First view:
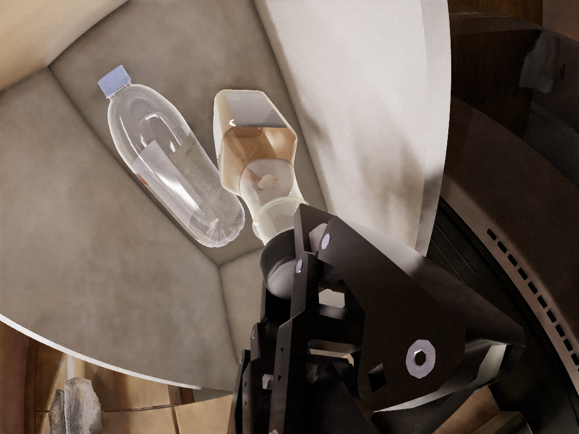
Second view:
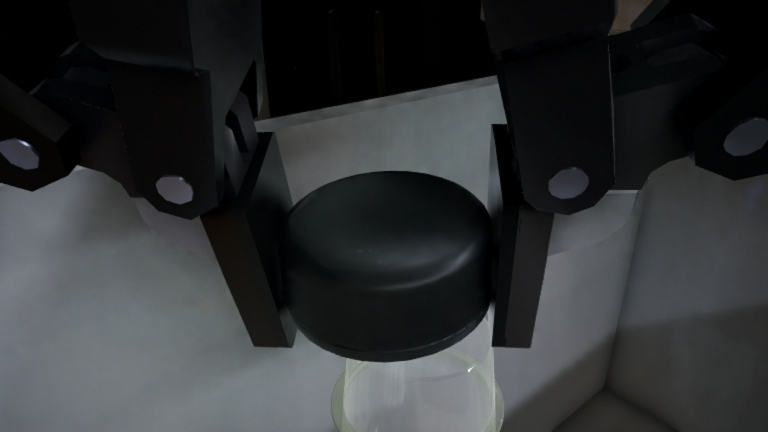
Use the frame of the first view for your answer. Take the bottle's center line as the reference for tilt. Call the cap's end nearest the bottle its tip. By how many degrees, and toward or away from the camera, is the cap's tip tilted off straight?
6 degrees, away from the camera.
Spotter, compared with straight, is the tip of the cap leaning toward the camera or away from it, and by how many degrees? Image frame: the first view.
Away from the camera, 6°
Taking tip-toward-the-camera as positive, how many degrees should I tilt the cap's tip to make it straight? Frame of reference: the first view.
6 degrees
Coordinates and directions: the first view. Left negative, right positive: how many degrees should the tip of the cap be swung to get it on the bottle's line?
-4°
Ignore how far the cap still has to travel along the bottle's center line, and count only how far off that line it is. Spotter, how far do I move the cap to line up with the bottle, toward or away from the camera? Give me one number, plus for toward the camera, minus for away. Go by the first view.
-8.2 mm
